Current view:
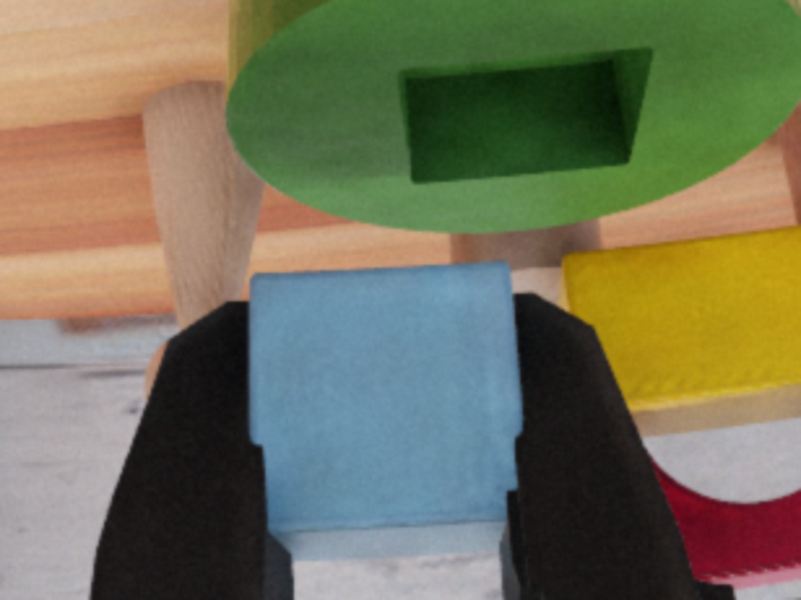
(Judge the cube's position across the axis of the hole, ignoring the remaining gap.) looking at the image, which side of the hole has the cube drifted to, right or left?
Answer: left
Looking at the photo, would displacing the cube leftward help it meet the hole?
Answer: No
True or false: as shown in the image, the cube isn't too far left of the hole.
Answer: False
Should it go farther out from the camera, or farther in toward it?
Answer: Farther out from the camera, 3 mm.
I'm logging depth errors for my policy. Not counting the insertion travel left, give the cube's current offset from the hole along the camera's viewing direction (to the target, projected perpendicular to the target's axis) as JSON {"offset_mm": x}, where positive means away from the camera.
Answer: {"offset_mm": -3}
